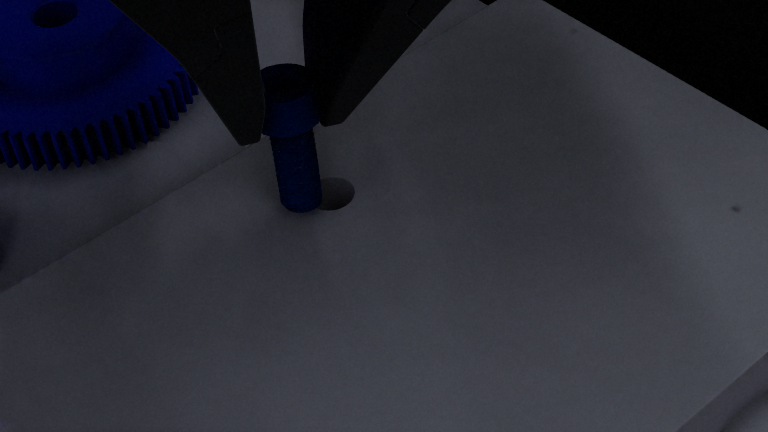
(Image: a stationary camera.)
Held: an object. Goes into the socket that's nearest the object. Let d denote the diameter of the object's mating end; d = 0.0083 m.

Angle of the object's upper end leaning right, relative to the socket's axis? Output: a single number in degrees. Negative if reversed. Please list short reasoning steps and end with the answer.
Bottom at [301, 199]
20 mm back along its center line: [288, 118]
If it were straight, that would be at [288, 122]
The difference has a component of 0.1 px left
At about 5.43 px/mm, that's 0.1 / 5.43 = 0.0 mm
Its upper end leans asin(0.0 / 20) = 0° that way
=> 0
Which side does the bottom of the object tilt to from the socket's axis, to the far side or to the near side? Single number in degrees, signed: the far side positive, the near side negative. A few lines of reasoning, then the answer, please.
If it were straight, the object would be seen about 46° from end-on
It's seen about 50° from end-on
Its upper end leans 50 - 46 = 4° to the far side, so its bottom points to the near side
=> -4
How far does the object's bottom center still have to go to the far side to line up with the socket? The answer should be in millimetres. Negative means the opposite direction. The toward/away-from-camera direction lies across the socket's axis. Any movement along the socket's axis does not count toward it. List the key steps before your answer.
Bottom at [301, 199], socket at [330, 192]
Gap along the axis ≈ 1.4 mm
Pushed straight in, it lands at [302, 204]
Its miss has a component of 7.8 px to the near side
Scale that way ≈ 3.53 px/mm
Offset = 7.8 / 3.53 = 2.2 mm
=> 2.2
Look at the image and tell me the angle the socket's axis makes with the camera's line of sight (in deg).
46°
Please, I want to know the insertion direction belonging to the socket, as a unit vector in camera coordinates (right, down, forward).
[0.07, 0.70, 0.71]
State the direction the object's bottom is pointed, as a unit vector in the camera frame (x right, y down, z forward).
[0.08, 0.75, 0.66]
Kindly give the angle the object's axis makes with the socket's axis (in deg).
4°
